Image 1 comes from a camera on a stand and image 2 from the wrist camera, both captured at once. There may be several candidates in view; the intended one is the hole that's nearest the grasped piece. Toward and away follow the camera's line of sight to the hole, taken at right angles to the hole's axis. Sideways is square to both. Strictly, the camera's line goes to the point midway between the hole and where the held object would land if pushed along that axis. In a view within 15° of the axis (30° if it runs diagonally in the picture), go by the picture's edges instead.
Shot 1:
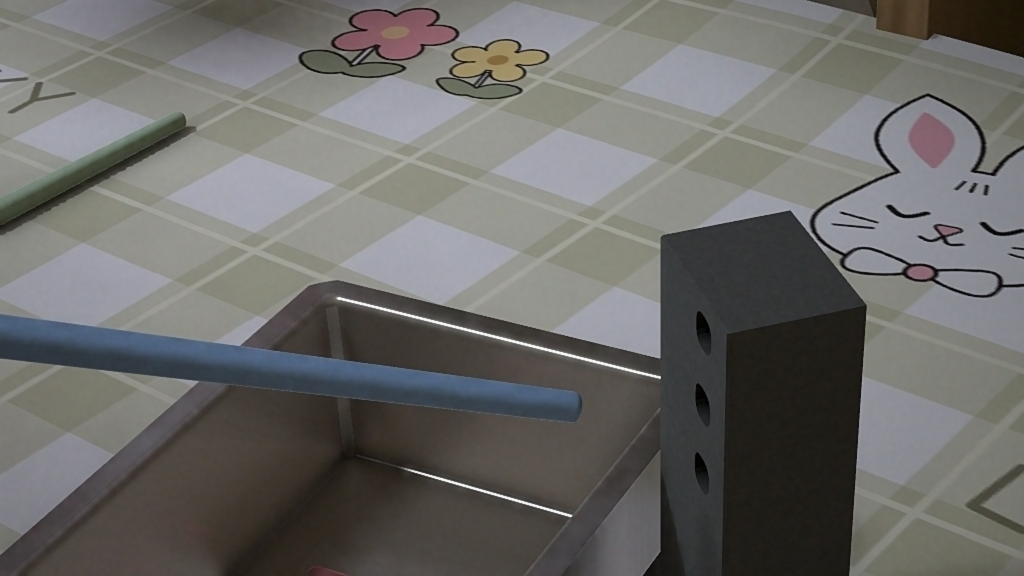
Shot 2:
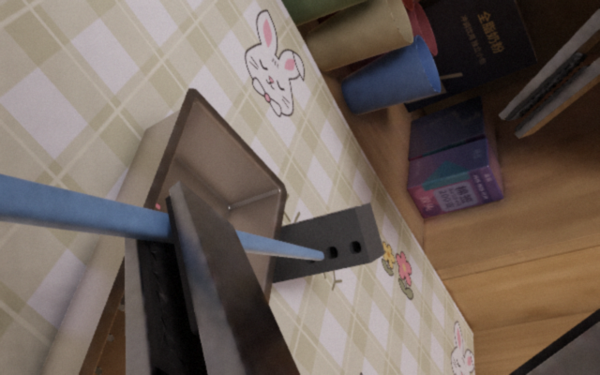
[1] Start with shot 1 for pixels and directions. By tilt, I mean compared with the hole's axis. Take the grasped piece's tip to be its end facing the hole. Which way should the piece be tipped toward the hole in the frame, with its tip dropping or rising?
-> rising
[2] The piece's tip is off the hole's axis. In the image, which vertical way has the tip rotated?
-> Down
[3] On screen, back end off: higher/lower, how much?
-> Higher, 19°
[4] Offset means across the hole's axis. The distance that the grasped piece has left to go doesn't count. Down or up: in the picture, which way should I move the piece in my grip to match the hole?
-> down
